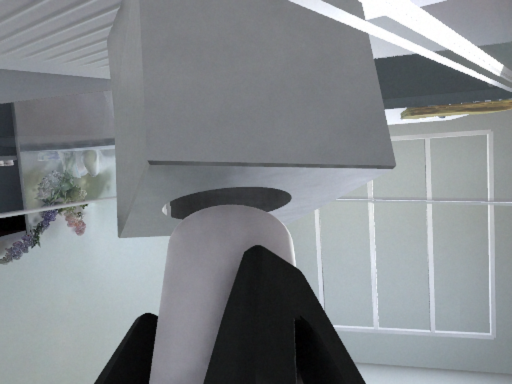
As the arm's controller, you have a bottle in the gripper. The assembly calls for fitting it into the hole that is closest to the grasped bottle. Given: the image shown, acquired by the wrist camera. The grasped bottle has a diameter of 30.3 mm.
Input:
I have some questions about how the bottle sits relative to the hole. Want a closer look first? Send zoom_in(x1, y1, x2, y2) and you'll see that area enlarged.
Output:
zoom_in(30, 80, 300, 350)
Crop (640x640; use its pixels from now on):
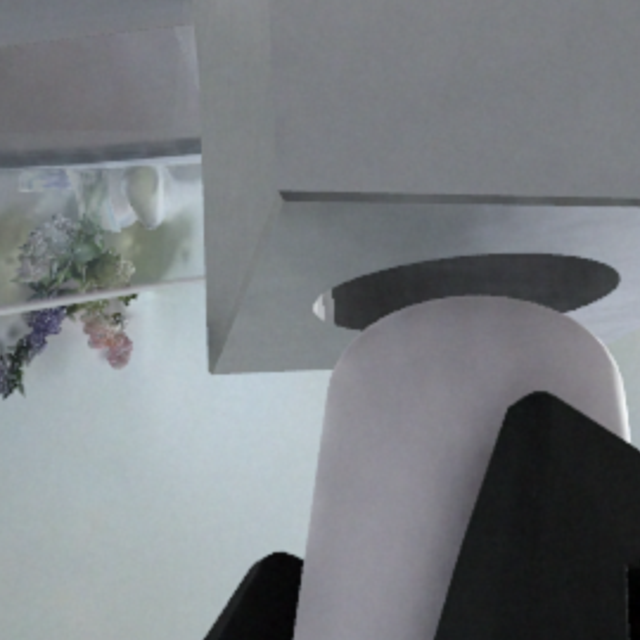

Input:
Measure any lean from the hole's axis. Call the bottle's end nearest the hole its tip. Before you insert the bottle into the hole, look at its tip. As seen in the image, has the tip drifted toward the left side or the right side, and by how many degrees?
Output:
The right side, 4 degrees

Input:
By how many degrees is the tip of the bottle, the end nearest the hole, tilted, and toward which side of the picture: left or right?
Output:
4° to the right

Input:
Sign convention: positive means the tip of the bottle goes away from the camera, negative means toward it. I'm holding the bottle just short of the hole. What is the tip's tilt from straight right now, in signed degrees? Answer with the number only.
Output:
31

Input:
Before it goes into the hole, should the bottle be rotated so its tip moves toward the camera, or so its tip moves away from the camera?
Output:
It should be rotated so its tip moves toward the camera.

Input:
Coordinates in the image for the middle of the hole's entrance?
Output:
(469, 298)

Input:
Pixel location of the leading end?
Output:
(476, 390)

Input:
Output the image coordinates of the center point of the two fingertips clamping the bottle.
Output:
(440, 507)

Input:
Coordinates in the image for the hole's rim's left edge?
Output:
(315, 314)

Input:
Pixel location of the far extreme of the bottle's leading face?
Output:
(479, 476)

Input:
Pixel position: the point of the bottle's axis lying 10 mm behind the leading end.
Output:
(476, 469)

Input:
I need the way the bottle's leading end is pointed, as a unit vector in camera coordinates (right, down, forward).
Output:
[-0.04, -0.68, 0.73]

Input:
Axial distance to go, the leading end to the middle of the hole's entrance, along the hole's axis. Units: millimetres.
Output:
10.0 mm

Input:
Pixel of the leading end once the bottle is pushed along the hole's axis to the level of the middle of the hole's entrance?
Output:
(467, 298)

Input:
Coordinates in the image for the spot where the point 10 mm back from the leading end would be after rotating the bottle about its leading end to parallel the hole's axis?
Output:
(486, 487)
